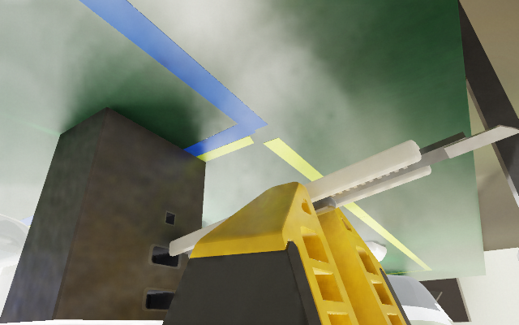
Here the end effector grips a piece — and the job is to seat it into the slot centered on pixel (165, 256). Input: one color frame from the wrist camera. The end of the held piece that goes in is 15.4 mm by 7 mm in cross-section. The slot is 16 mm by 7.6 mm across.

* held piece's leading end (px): (180, 251)
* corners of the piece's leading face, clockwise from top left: (168, 241), (192, 247), (192, 260), (167, 256)
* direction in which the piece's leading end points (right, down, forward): [-0.77, 0.39, 0.50]
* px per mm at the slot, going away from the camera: 1.7
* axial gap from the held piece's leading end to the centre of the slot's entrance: 2.1 mm
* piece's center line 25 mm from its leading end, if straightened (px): (219, 243)
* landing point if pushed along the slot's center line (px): (177, 252)

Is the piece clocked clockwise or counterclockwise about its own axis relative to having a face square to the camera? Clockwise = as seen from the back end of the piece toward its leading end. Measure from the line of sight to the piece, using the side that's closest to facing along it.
clockwise

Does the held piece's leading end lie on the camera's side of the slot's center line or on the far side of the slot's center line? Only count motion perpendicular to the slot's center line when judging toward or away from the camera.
far side

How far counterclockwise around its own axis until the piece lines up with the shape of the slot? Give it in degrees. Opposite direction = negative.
1

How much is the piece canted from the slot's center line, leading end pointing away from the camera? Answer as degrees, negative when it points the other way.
3

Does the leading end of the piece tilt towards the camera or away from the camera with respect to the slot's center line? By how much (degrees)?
3 degrees away

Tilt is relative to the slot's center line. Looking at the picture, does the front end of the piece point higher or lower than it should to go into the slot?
lower

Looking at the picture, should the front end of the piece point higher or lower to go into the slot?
higher
